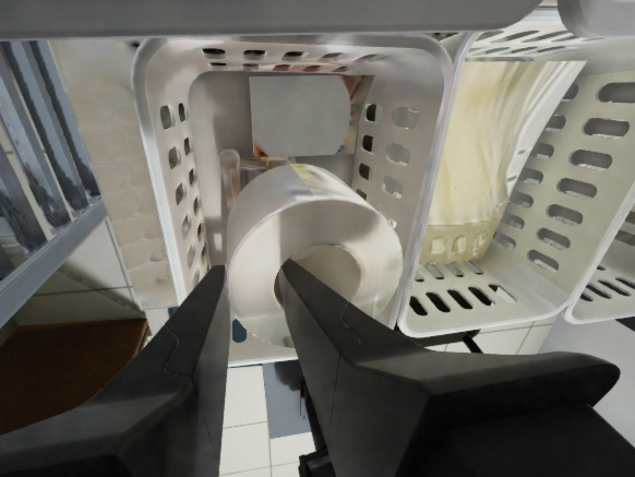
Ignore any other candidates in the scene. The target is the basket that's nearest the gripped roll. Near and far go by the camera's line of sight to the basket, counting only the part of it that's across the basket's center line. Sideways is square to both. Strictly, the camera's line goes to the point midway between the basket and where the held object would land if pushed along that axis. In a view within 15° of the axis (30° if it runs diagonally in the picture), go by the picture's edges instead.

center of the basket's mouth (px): (300, 241)
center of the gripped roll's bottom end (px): (294, 231)
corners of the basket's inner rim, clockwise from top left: (132, 35), (458, 48), (385, 345), (197, 367)
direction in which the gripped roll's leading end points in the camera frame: [-0.17, -0.51, 0.84]
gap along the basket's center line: 0.38 cm
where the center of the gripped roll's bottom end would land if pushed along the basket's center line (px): (293, 228)
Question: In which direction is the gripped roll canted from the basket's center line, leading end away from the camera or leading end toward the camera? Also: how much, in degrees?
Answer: toward, 1.1°
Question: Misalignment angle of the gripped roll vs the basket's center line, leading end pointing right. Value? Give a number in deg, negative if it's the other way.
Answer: -0.2
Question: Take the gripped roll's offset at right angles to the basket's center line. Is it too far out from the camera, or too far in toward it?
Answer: Too far in toward the camera, 7.8 mm.
